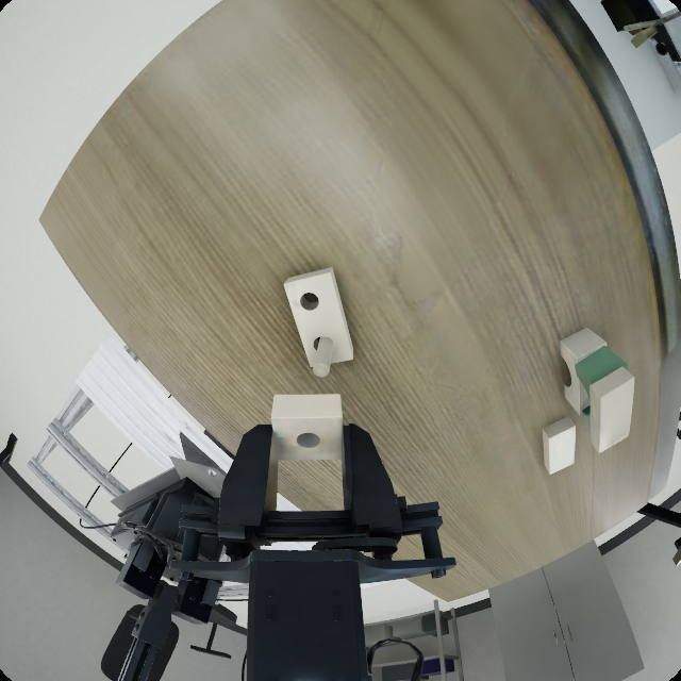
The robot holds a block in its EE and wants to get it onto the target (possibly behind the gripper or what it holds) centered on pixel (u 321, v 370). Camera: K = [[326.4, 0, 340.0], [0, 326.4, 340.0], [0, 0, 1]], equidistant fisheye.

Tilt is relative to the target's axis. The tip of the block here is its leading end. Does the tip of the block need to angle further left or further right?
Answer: Further right

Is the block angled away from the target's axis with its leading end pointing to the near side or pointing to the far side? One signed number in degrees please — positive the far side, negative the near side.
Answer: -5

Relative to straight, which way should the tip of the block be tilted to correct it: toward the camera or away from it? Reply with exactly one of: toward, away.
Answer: away

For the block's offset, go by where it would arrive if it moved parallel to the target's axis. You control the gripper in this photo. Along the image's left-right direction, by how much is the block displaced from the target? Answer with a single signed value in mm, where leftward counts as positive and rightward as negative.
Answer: +1.8 mm

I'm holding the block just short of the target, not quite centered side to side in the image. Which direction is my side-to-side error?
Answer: Leftward.

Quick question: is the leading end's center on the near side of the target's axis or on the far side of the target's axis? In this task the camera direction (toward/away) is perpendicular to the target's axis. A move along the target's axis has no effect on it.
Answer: Far side

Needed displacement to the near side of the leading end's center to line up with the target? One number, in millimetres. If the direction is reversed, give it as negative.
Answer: 5.9
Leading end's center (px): (308, 416)
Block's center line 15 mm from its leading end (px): (308, 440)
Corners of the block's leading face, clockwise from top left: (273, 393), (341, 392), (340, 436), (280, 437)
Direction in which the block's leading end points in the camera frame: [-0.06, -0.53, 0.85]
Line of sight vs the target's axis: 32 degrees
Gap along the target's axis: 33.3 mm
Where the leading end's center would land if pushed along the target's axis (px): (316, 379)
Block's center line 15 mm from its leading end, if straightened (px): (304, 438)
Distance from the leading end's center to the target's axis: 6.2 mm
